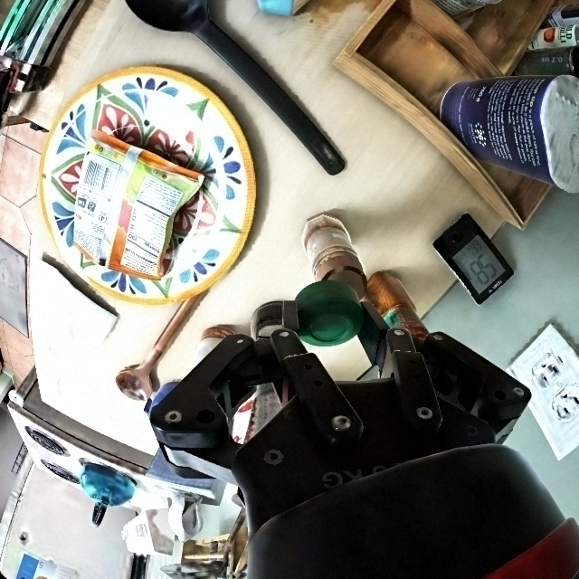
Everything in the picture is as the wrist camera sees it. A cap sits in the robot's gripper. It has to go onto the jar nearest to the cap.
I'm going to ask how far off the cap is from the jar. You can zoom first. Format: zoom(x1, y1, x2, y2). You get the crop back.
zoom(260, 210, 400, 350)
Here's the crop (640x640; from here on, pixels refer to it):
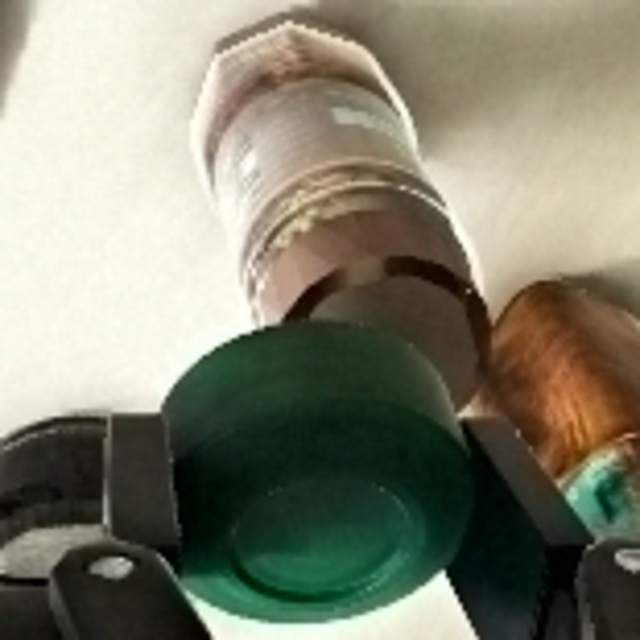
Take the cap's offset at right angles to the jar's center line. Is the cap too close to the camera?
Yes.
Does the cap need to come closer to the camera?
No.
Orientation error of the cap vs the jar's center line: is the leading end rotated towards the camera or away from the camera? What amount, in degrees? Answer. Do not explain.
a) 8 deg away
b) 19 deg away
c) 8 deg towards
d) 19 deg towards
c
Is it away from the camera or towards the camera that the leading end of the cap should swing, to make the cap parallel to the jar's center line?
away
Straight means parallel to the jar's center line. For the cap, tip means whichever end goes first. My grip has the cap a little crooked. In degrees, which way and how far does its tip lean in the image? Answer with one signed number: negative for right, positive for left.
-4°
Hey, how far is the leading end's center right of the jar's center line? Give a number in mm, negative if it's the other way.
-14.1
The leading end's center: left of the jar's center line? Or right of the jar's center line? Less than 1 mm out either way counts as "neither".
left
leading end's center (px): (303, 436)
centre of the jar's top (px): (383, 360)
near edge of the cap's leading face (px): (263, 325)
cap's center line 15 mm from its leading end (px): (316, 518)
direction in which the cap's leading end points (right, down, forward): [-0.02, -0.65, 0.76]
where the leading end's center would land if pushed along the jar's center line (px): (279, 336)
